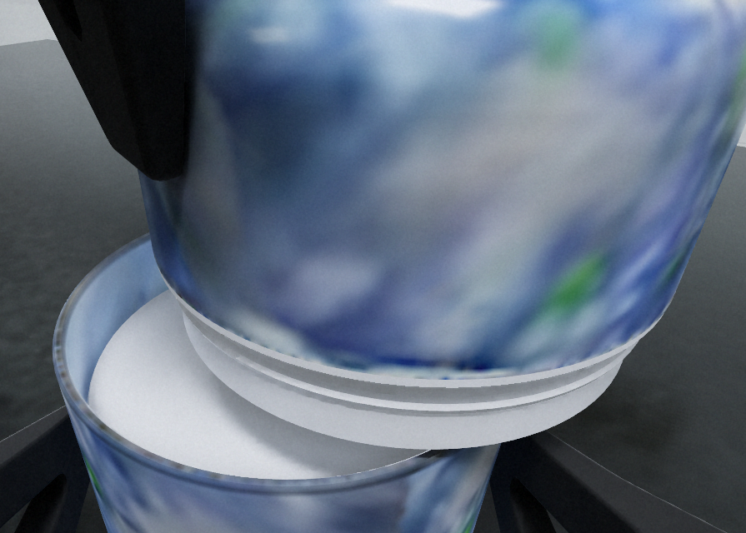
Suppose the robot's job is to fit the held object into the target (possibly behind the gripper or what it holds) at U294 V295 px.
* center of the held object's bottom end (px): (394, 283)
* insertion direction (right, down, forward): [-0.02, 0.85, 0.52]
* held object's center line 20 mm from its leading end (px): (402, 190)
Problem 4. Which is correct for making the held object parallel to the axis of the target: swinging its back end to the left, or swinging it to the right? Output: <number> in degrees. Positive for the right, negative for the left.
1
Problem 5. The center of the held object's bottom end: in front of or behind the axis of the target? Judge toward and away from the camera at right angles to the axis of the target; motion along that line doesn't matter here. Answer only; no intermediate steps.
behind
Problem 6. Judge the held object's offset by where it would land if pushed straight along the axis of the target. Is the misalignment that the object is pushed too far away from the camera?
Yes
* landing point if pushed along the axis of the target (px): (393, 294)
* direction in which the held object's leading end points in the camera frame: [0.00, 0.85, 0.52]
